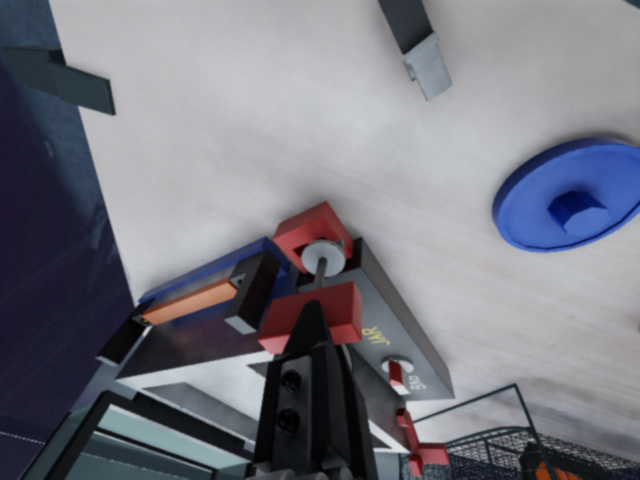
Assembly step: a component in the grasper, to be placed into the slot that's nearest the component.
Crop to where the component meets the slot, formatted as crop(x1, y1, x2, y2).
crop(250, 180, 410, 340)
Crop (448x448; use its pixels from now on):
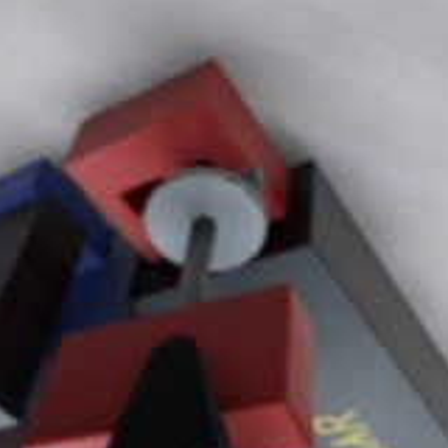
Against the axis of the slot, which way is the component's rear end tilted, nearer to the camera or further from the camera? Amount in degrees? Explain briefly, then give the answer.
If it were straight, the component would be seen about 42° from end-on
It's seen about 36° from end-on
Its rear end leans 42 - 36 = 6° nearer to the camera, so its leading end points further from the camera
Answer: 6 degrees nearer
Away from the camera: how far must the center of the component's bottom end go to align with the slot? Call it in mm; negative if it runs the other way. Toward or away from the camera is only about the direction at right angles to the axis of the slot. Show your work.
Leading end at (212, 183), slot at (171, 188)
Gap along the axis ≈ 8.3 mm
Pushed straight in, it lands at (217, 160)
Its miss has a component of 37.2 px nearer to the camera
Scale that way ≈ 3.13 px/mm
Offset = 37.2 / 3.13 = 11.9 mm
Answer: 11.9
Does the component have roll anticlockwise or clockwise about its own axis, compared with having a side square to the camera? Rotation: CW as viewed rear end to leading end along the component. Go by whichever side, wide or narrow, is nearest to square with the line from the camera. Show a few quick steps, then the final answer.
Across its leading end, its midline runs from (166, 197) to (261, 169)
Square to the camera, that would run from (161, 173) to (264, 194)
So it's rolled about 33° anticlockwise
Answer: anticlockwise
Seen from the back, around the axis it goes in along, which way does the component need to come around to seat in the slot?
Counterclockwise
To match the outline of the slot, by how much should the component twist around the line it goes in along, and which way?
Anticlockwise, 7°.
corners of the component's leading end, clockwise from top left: (162, 189), (257, 161), (265, 177), (170, 204)
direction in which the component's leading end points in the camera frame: [0.14, -0.56, 0.82]
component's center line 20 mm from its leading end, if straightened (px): (200, 248)
